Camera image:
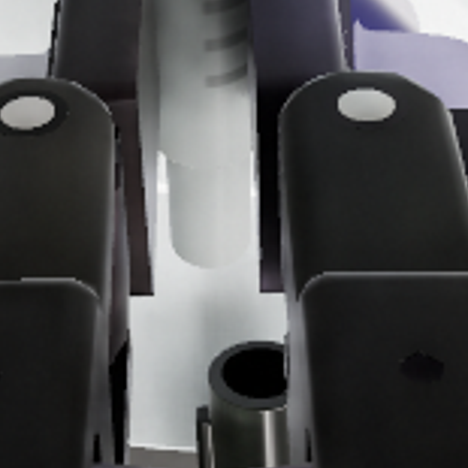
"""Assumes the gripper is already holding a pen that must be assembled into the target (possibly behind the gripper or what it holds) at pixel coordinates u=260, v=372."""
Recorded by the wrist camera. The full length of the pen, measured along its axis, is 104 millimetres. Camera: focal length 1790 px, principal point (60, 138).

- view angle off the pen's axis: 38 degrees

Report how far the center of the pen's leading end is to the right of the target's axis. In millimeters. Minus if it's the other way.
-5.1

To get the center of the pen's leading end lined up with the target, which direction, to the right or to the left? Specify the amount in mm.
right, 5.1 mm
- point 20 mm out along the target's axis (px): (257, 230)

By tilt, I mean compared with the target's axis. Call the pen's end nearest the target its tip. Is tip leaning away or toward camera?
away

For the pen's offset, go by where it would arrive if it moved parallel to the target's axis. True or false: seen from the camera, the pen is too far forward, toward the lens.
True

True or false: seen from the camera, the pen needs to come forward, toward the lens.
False
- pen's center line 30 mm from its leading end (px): (203, 42)
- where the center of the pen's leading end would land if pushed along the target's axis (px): (216, 386)
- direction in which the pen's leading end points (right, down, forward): [0.08, 0.65, 0.75]
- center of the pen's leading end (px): (210, 236)
